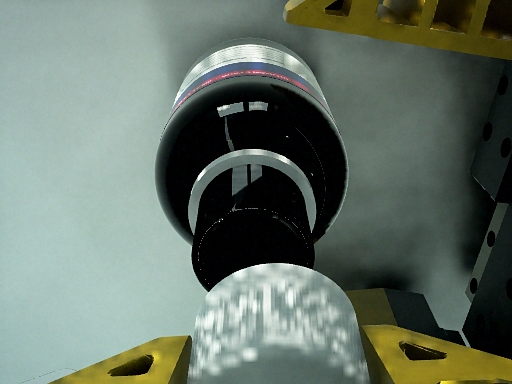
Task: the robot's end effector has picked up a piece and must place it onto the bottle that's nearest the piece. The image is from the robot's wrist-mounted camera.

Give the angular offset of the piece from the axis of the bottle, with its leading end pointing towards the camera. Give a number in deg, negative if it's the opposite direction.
1.1
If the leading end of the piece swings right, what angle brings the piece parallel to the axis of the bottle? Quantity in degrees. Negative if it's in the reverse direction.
-1.3
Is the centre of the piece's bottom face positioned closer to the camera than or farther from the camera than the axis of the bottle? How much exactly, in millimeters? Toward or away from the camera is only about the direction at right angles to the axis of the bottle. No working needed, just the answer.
farther, 6 mm
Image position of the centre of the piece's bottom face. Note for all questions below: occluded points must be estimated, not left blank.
(276, 330)
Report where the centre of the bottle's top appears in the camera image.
(253, 257)
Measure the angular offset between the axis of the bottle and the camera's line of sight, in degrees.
31.6°
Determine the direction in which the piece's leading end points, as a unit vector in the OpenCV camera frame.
[0.01, -0.44, 0.90]
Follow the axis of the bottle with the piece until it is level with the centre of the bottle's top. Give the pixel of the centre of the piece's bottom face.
(272, 283)
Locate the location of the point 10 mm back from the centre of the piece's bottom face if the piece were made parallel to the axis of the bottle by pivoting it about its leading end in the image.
(279, 371)
